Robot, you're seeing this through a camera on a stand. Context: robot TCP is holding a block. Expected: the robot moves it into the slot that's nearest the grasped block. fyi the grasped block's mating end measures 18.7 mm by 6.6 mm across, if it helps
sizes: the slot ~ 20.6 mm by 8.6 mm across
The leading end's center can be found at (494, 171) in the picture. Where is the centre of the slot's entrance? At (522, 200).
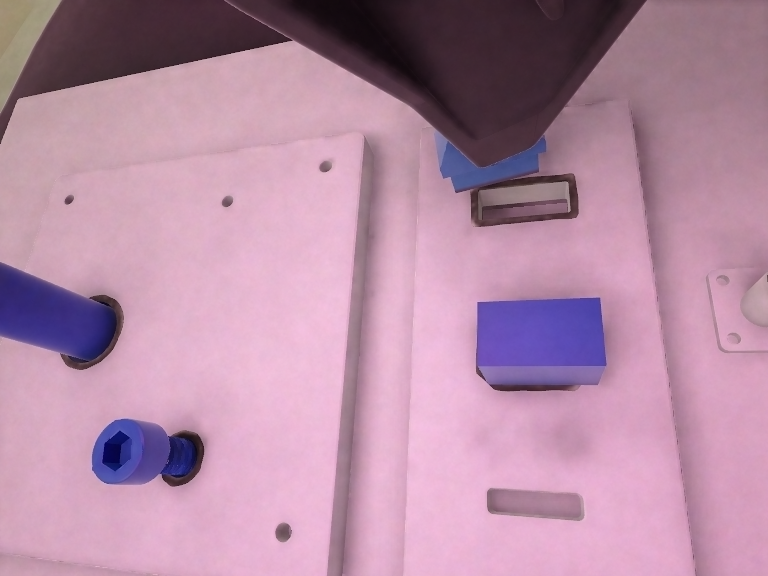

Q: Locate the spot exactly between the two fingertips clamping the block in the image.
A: (503, 130)

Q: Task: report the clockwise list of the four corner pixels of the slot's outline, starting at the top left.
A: (477, 188), (568, 179), (571, 212), (477, 220)

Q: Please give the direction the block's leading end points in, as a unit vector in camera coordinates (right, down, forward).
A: [0.29, 0.37, 0.88]

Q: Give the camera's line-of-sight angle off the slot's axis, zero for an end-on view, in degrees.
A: 30°

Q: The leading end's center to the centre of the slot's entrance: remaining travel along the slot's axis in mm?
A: 6.7 mm

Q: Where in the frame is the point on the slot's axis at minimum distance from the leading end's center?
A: (521, 184)

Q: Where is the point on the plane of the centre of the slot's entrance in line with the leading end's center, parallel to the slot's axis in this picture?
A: (496, 187)

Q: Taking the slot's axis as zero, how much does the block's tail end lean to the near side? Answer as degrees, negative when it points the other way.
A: -1

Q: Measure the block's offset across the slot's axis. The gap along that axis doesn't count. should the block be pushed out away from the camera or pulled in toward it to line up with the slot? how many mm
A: pulled in toward the camera, 4.6 mm

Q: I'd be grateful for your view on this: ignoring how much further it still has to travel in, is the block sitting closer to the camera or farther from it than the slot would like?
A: farther

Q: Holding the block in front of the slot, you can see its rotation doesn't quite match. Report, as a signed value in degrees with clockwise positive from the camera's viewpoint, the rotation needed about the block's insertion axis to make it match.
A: +10 degrees

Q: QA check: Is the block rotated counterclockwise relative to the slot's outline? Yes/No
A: Yes

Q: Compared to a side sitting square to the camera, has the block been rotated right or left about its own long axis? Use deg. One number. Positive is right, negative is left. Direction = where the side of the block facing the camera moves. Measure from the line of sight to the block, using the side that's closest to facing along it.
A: 2

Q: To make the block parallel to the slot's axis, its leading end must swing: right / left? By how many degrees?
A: 0°

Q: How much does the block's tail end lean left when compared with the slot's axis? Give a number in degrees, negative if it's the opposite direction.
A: 0
